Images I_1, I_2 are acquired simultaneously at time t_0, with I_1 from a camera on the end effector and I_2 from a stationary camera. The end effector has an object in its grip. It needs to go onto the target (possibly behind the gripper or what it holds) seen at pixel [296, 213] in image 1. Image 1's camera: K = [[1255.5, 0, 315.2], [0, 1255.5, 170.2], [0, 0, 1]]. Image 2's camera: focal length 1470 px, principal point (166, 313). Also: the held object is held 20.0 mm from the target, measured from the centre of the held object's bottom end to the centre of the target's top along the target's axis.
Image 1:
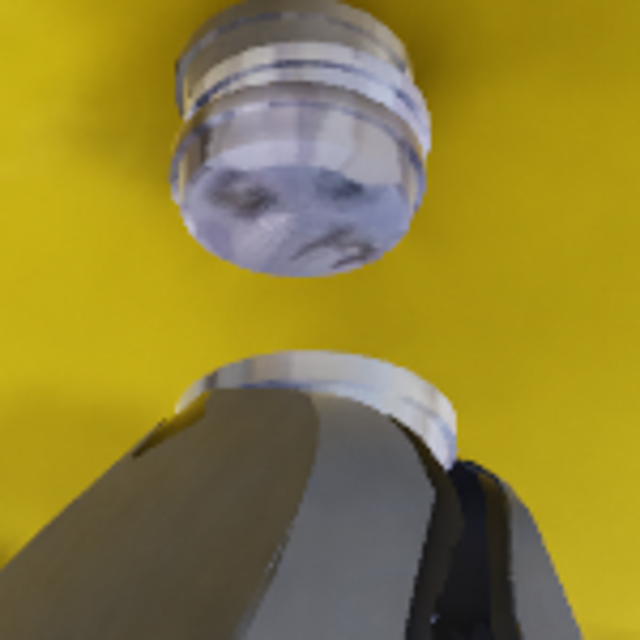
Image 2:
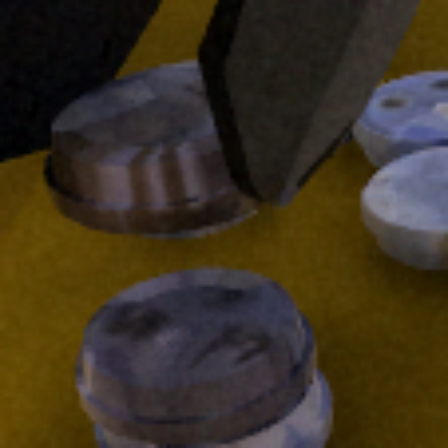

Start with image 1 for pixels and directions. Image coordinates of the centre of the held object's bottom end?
(315, 419)

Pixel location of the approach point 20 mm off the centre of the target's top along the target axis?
(289, 392)

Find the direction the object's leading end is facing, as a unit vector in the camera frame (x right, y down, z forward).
[0.03, -0.78, 0.63]

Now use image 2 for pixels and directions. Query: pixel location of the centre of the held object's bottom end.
(182, 171)

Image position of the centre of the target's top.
(187, 323)

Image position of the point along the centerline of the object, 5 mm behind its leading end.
(173, 124)

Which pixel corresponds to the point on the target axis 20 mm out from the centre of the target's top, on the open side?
(154, 154)

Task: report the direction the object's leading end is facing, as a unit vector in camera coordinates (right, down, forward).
[0.18, 0.84, 0.51]

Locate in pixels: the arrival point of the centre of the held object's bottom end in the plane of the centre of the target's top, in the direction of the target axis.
(214, 344)

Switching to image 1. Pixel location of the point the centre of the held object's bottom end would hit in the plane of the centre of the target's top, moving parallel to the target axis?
(318, 242)

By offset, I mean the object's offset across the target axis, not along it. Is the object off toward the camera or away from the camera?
away from the camera

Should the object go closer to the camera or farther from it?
Closer

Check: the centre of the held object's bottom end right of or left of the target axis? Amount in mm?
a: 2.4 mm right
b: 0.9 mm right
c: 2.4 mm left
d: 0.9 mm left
a

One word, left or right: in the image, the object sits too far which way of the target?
right

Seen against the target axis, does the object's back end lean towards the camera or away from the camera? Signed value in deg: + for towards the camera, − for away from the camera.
1
